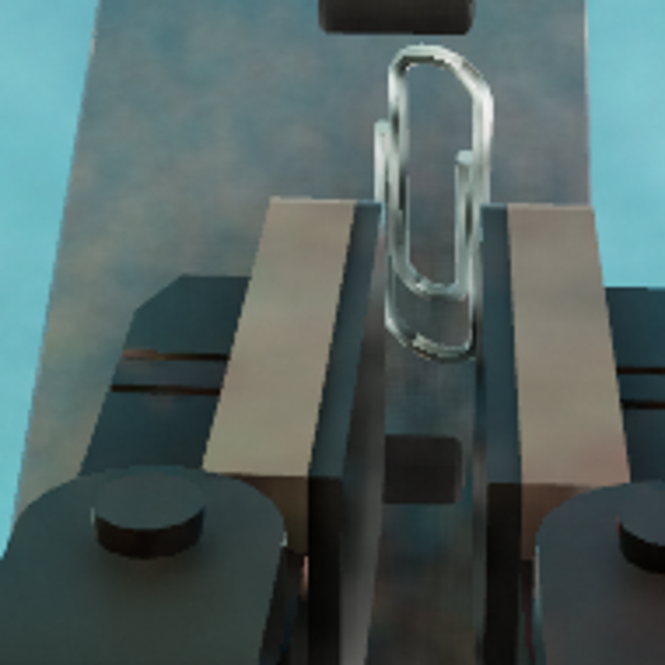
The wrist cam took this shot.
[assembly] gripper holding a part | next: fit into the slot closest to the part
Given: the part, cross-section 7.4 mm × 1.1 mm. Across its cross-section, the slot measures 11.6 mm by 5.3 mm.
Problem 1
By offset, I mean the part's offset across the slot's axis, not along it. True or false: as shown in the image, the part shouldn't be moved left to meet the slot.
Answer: False

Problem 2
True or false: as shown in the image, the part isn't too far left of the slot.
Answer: True

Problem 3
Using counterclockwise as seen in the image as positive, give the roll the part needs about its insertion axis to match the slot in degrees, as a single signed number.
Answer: 24

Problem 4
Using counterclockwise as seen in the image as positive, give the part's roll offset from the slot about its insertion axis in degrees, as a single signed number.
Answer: -24

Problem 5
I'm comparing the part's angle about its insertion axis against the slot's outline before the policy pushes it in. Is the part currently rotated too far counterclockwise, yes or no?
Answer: No.

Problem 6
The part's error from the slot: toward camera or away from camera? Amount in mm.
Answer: Away from camera, 7.2 mm.

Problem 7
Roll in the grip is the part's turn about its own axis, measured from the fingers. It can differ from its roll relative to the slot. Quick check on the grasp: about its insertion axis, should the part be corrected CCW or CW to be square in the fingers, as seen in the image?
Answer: CCW

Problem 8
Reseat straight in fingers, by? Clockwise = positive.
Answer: -24°

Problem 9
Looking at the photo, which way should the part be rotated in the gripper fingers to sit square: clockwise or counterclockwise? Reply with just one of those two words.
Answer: counterclockwise
